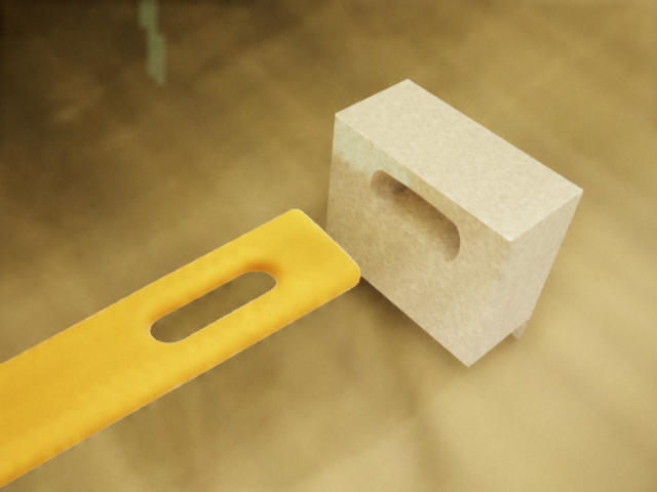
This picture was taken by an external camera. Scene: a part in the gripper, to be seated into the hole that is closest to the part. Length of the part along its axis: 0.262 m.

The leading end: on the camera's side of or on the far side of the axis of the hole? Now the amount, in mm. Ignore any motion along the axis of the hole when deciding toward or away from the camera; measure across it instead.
6.7 mm to the camera's side
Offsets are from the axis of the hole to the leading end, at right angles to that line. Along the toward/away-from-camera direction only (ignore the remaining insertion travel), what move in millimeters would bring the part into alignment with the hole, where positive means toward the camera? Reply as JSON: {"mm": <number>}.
{"mm": -6.7}
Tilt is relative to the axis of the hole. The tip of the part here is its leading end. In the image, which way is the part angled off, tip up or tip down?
Tip down
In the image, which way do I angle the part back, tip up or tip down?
Tip up
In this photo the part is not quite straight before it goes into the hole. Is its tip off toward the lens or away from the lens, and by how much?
Toward the lens, 3°
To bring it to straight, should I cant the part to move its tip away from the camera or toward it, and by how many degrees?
Tip away from the camera, 3°
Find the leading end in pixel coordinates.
[330, 241]
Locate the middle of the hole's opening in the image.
[413, 214]
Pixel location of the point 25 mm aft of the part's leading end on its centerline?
[226, 297]
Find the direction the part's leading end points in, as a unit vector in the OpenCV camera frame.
[0.79, -0.42, 0.45]
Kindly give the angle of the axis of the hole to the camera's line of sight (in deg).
53
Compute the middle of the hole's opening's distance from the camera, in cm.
16.7 cm
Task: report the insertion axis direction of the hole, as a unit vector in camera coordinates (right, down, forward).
[0.75, -0.45, 0.49]
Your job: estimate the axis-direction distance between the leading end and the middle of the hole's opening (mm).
26.4
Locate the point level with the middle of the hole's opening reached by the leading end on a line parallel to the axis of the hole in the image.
[418, 189]
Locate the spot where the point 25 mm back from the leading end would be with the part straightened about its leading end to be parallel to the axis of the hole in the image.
[230, 300]
